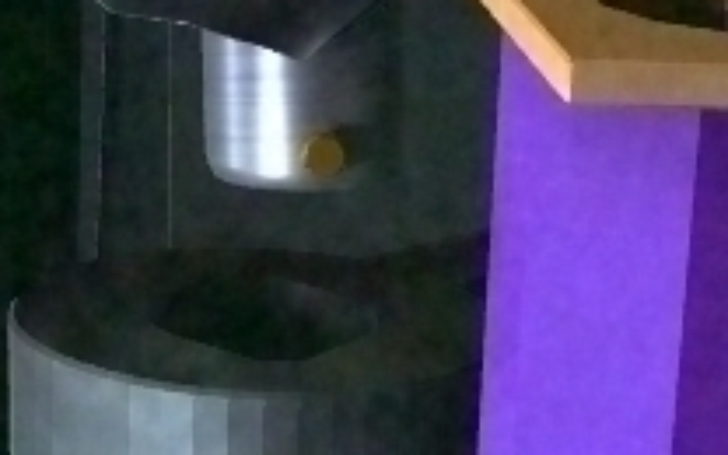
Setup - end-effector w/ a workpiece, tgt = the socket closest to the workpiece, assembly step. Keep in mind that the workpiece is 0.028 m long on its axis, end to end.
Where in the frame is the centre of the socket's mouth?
(262, 314)
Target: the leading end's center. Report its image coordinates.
(306, 174)
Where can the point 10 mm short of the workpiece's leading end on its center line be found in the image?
(304, 72)
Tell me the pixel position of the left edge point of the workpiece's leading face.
(208, 174)
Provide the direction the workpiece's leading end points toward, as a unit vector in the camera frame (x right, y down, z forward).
[-0.03, 0.93, 0.36]
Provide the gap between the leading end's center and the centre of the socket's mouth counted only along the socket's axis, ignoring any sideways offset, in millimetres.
9.1 mm
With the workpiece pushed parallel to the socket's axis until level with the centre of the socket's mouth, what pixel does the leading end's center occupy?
(303, 264)
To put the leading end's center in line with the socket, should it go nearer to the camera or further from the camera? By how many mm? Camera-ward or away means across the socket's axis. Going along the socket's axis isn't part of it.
nearer, 17.9 mm
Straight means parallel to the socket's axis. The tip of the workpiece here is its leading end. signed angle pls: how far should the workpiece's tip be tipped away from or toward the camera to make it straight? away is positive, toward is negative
+3.9°
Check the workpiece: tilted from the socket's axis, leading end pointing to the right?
yes
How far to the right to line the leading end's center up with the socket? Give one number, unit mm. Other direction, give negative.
-3.9
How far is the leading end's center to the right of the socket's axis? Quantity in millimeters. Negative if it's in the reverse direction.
3.9
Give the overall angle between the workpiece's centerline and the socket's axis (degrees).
4.8 deg
